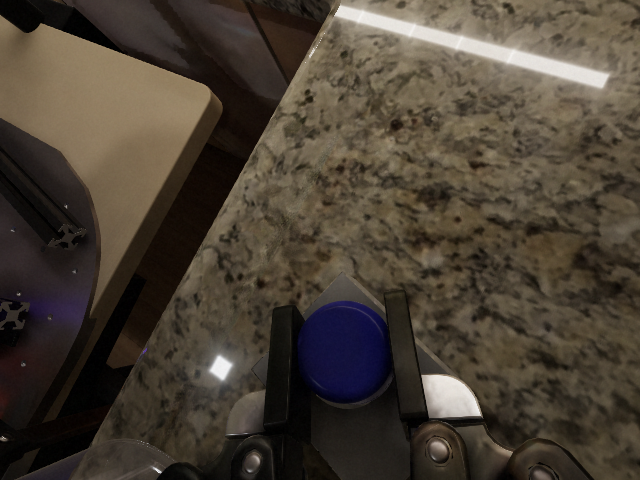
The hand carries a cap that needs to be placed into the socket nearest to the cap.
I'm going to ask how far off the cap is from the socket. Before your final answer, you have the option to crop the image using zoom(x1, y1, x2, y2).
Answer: zoom(220, 250, 450, 480)
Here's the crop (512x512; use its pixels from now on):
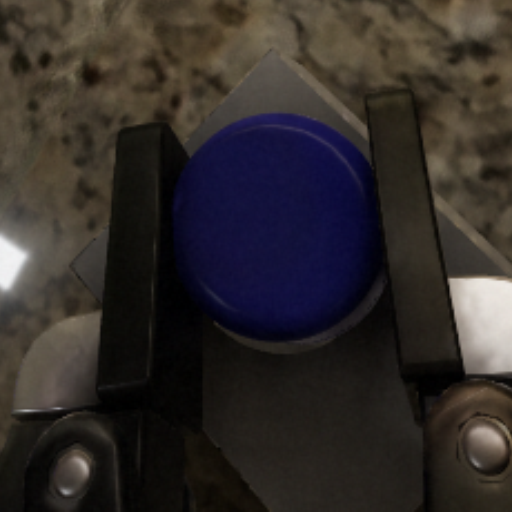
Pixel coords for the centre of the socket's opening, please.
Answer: (277, 248)
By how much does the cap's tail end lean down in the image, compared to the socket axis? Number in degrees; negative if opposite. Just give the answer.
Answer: -14
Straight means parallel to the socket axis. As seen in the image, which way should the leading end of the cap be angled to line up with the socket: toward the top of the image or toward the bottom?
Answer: top
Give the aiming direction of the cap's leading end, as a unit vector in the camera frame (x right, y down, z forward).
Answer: [0.24, 0.44, 0.87]
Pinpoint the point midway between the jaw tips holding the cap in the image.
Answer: (273, 139)
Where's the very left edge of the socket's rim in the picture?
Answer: (183, 244)
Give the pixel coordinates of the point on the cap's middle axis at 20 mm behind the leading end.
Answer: (273, 219)
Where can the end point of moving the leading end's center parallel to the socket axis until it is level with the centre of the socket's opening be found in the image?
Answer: (302, 234)
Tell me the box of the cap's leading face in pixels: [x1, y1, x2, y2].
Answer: [204, 145, 392, 344]
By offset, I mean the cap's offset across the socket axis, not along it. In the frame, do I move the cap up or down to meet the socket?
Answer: down
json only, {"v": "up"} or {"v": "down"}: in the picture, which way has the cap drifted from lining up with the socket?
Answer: {"v": "up"}
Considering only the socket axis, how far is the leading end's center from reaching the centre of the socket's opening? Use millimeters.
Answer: Hard to tell when looking along the axis: probably 0 to 14 mm. A look from the side would settle it.
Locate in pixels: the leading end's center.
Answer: (295, 240)
